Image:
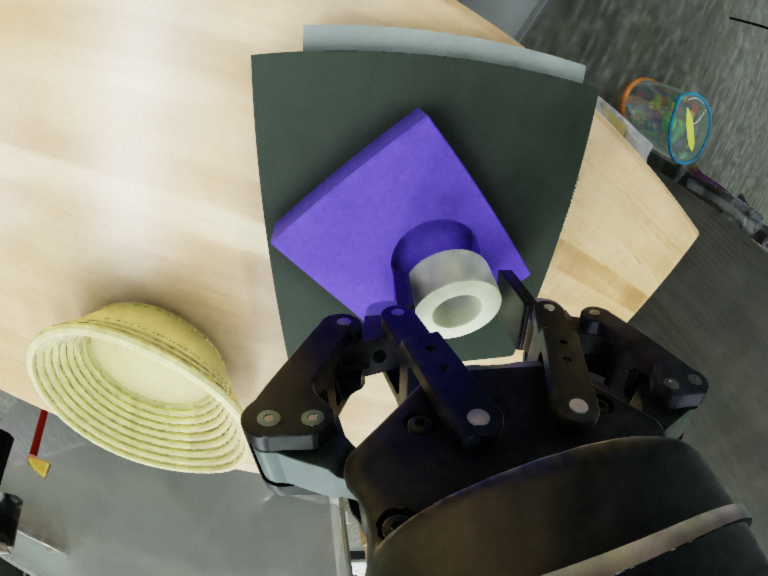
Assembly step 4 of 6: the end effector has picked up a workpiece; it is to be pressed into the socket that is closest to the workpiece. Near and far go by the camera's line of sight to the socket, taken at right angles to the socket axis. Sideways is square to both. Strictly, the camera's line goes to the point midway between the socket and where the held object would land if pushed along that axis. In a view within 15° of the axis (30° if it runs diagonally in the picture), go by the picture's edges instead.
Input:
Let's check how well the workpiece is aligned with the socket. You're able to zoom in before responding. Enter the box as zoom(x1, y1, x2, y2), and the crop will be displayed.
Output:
zoom(300, 180, 500, 380)
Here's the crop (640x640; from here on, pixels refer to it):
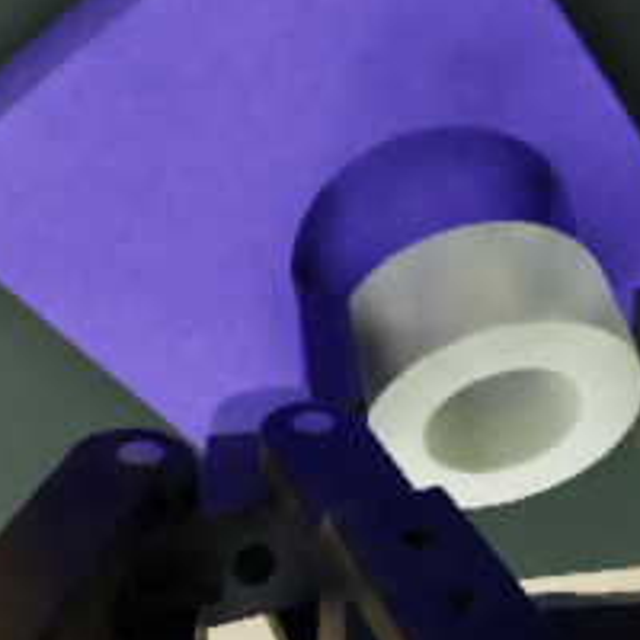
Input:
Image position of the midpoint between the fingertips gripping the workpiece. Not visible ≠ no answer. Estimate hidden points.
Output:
(486, 346)
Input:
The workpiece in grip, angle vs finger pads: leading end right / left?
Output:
Left
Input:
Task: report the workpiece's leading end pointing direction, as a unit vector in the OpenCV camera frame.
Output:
[-0.14, -0.74, 0.65]
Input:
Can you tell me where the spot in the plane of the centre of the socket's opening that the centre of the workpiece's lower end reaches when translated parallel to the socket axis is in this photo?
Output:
(457, 292)
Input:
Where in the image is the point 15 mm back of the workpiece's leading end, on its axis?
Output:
(496, 398)
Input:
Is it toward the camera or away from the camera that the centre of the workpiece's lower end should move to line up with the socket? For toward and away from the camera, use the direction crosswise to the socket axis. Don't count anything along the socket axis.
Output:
Toward
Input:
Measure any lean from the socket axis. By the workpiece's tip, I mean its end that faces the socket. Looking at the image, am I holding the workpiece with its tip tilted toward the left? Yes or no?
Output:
No
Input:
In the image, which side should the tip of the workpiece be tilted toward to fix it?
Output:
Left
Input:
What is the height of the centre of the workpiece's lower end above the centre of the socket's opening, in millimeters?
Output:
8.1 mm
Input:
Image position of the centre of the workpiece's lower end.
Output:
(471, 323)
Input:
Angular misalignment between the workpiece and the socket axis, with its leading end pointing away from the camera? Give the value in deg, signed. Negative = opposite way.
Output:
-9
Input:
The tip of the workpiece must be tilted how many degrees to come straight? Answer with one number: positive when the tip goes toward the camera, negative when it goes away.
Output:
-9°
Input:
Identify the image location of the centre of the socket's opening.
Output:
(437, 256)
